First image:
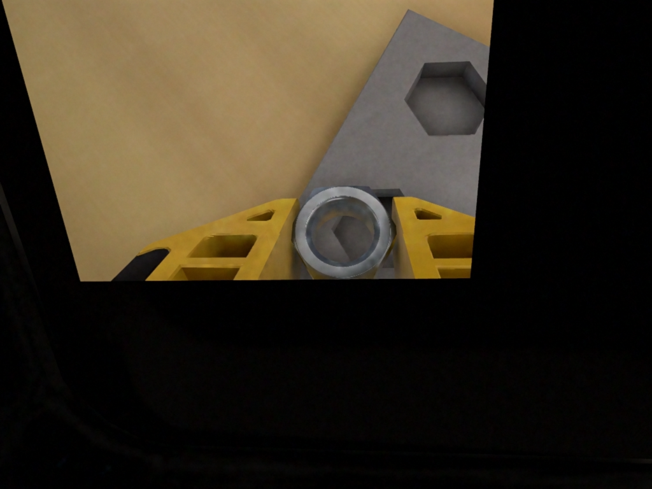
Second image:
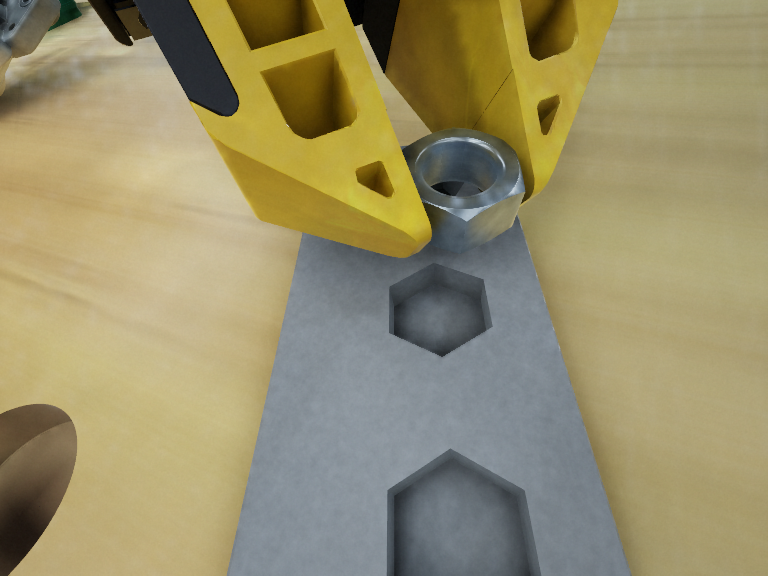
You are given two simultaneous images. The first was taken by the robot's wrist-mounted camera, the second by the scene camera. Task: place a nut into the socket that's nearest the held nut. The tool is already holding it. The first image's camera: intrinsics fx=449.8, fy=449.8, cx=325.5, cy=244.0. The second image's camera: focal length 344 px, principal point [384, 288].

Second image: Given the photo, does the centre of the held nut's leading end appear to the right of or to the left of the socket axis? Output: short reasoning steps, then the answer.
Lower end at [453, 208], socket at [437, 305]
Gap along the axis ≈ 19.8 mm
Pushed straight in, it lands at [452, 267]
Its miss has a component of 15.9 px to the right
Scale that way ≈ 4.03 px/mm
Offset = 15.9 / 4.03 = 3.9 mm
Answer: right
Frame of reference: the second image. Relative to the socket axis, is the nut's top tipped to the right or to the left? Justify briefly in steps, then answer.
Lower end at [453, 208]
10 mm back along its center line: [458, 172]
If it were straight, that would be at [453, 168]
The difference has a component of 4.9 px to the right
At about 5.35 px/mm, that's 4.9 / 5.35 = 0.9 mm
Its top leans asin(0.9 / 10) = 5° that way, so its lower end points to the left
Answer: right
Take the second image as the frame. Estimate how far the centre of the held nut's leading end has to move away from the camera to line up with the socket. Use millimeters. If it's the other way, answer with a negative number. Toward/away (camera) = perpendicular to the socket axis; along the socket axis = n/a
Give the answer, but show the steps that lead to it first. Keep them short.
Lower end at [453, 208], socket at [437, 305]
Gap along the axis ≈ 19.8 mm
Pushed straight in, it lands at [452, 267]
Its miss has a component of 37.9 px further from the camera
Scale that way ≈ 3.19 px/mm
Offset = 37.9 / 3.19 = 11.9 mm
Answer: -11.9
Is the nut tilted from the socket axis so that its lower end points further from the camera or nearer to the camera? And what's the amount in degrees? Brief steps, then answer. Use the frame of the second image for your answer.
If it were straight, the nut would be seen about 49° from end-on
It's seen about 43° from end-on
Its top leans 49 - 43 = 6° nearer to the camera, so its lower end points further from the camera
Answer: 6° further
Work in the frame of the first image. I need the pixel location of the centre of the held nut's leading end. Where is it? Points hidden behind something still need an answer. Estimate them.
[343, 245]
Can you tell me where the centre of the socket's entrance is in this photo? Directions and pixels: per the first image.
[377, 228]
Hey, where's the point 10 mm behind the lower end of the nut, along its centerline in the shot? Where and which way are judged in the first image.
[342, 232]
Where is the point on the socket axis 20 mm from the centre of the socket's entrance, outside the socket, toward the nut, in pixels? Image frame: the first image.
[383, 213]
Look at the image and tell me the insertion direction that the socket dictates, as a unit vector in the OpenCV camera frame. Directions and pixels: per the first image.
[0.05, 0.14, 0.99]
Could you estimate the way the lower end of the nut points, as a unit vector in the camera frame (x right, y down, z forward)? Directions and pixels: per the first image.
[0.07, 0.28, 0.96]
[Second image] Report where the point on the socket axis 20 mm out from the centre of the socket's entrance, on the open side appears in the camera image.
[434, 249]
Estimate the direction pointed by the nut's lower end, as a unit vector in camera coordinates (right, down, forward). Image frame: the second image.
[0.07, 0.50, 0.86]
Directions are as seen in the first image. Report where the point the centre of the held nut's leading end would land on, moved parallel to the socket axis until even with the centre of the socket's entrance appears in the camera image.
[344, 254]
